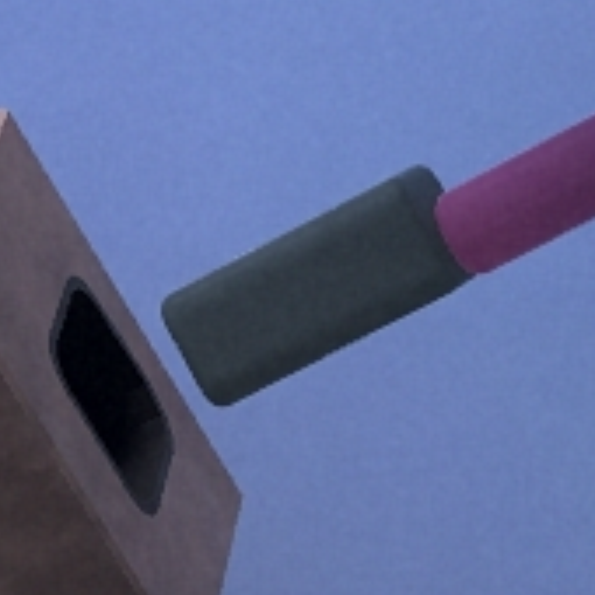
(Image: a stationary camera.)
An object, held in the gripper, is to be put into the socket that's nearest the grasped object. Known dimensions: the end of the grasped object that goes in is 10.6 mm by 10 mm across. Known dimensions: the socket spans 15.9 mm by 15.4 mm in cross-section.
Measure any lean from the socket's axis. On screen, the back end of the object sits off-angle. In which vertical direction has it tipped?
Up
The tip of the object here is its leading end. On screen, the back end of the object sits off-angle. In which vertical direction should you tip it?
Down
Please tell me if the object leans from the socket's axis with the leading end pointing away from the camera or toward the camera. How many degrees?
Away, 4.7°
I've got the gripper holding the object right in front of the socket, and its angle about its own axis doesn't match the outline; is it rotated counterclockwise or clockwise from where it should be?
It's rotated 18.0° clockwise from where it should be.
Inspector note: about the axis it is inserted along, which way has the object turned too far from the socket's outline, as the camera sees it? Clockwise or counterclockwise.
clockwise
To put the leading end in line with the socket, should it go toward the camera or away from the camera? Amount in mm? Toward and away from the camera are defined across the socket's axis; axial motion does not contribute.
Toward, 0.5 mm
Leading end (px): (200, 348)
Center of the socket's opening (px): (112, 393)
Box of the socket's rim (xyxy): [51, 273, 171, 516]
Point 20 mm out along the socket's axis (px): (334, 293)
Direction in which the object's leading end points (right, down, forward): [-0.76, 0.44, 0.47]
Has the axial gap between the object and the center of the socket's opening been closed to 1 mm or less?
No
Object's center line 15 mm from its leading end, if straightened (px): (368, 272)
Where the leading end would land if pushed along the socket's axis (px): (112, 388)
